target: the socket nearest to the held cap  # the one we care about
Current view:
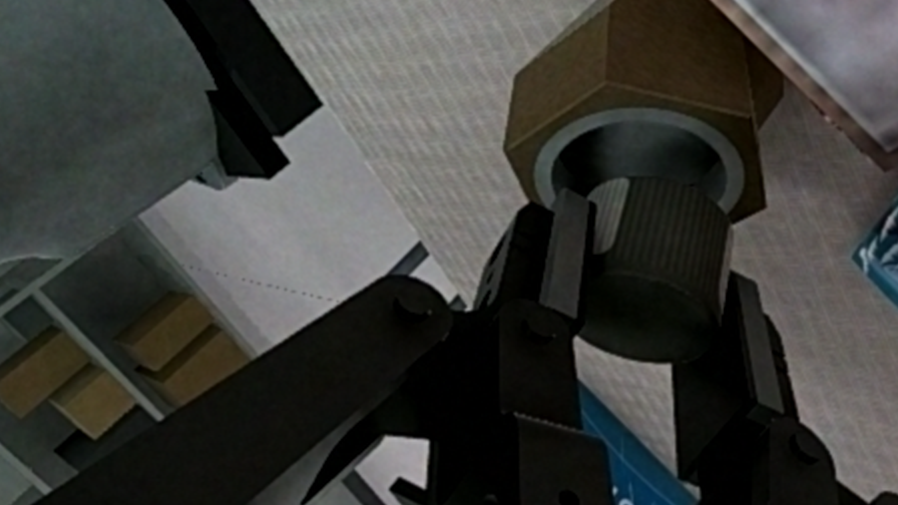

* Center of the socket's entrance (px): (638, 181)
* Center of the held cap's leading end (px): (657, 224)
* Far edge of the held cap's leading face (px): (656, 267)
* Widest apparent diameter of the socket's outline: 176 px
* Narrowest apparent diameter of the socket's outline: 114 px
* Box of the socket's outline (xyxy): [551, 120, 727, 234]
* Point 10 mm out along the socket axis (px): (637, 221)
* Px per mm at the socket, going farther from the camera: 3.2
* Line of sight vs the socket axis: 50 degrees
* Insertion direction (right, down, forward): [0.05, -0.73, 0.68]
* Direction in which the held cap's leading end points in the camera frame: [0.23, -0.73, 0.65]
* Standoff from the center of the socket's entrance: 7.3 mm
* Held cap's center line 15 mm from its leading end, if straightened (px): (658, 288)
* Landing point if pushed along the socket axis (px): (657, 195)
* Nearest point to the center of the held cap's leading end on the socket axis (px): (638, 210)
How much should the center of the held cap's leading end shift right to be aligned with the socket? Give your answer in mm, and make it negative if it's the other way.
-3.8
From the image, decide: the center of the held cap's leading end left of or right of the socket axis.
Right
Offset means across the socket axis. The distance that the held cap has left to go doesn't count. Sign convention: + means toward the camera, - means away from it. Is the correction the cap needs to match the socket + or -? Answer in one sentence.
The correction is +.
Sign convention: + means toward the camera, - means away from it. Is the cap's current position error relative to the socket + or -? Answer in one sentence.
The error is -.
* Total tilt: 11 degrees
